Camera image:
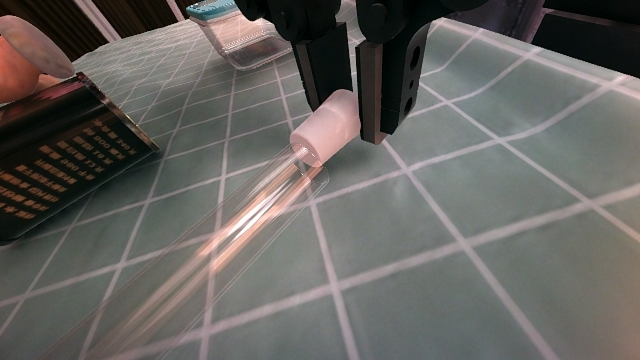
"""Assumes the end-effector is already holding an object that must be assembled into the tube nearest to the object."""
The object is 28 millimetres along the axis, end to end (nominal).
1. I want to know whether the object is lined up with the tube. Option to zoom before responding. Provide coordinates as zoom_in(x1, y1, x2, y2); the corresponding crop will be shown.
zoom_in(240, 120, 360, 240)
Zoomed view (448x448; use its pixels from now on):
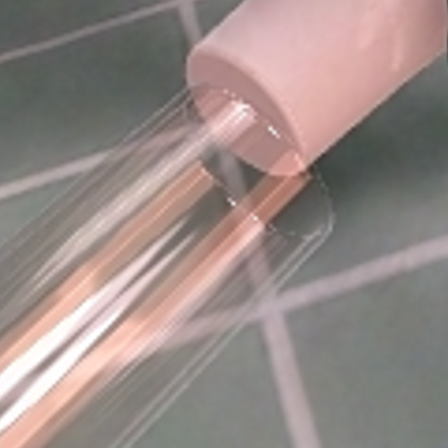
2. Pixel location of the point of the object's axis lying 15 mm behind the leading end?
(334, 32)
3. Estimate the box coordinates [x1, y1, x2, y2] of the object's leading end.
[181, 48, 303, 180]
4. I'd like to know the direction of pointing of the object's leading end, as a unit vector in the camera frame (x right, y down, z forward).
[-0.64, 0.66, -0.40]
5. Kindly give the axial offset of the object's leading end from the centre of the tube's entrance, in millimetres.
2 mm
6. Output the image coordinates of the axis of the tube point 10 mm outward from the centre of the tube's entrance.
(319, 104)
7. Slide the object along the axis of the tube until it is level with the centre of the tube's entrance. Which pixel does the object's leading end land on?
(224, 132)
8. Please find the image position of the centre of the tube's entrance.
(255, 165)
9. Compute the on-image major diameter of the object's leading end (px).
165 px
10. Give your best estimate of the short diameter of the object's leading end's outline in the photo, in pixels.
72 px
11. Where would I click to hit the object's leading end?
(240, 117)
